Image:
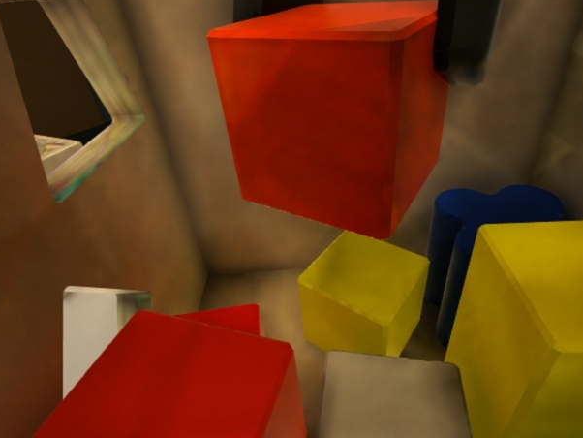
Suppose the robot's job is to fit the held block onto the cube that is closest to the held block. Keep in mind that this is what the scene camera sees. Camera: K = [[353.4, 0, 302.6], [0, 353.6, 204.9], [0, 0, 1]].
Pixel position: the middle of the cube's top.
[364, 268]

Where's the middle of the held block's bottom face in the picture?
[342, 180]

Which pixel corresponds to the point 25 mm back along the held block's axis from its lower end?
[339, 38]

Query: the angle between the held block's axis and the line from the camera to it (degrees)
59°

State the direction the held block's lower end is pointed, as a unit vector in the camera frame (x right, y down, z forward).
[0.08, 0.82, 0.56]

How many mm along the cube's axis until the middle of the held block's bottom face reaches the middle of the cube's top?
39.6 mm

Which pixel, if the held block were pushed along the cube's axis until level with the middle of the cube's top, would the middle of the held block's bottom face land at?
[345, 314]

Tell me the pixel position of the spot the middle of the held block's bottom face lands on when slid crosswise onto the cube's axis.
[367, 142]

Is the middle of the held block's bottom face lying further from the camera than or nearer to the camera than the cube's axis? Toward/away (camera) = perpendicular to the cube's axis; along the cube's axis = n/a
Nearer

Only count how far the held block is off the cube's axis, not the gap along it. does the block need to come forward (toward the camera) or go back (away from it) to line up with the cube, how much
back, 16.8 mm

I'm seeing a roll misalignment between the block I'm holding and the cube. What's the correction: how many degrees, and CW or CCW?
6° CW

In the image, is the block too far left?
Yes

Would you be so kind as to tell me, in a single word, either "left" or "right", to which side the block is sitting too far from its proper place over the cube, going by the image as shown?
left

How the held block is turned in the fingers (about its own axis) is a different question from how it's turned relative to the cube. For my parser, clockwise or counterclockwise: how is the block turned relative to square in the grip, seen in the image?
clockwise

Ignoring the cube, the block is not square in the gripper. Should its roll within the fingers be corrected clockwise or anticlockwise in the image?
Anticlockwise
